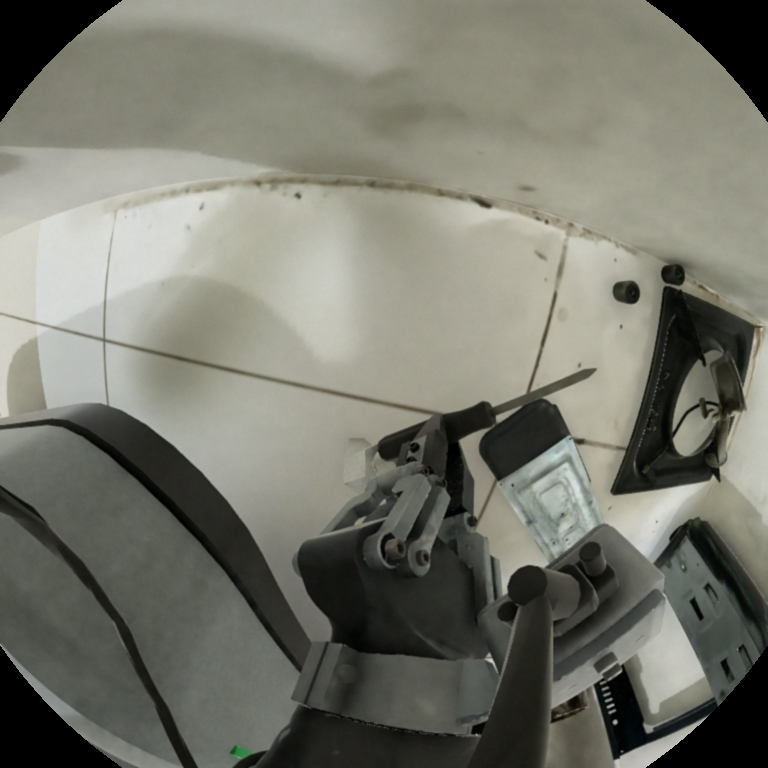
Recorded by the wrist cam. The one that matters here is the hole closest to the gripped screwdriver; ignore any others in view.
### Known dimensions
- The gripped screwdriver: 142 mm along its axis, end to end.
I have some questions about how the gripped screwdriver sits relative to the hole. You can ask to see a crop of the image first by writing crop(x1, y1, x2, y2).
crop(340, 360, 470, 490)
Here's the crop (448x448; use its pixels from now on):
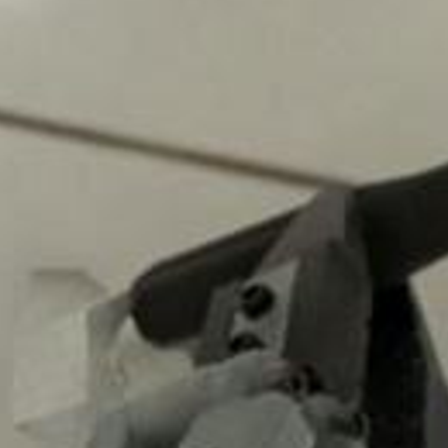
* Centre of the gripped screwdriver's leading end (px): (152, 313)
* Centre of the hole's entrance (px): (152, 363)
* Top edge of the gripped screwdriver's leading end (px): (138, 274)
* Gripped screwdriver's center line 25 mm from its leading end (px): (251, 279)
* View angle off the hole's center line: 40°
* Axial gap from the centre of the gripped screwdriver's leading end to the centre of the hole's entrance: 2.4 mm
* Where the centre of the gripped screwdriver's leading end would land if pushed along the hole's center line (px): (145, 316)
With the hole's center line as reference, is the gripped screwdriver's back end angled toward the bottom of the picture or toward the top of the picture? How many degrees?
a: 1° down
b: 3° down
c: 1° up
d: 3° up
b
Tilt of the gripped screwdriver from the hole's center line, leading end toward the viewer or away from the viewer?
Toward
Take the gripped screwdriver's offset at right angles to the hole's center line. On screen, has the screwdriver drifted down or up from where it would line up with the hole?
Up
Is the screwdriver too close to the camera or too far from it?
Too far
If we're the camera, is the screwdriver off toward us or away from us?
away from us
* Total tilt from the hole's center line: 10°
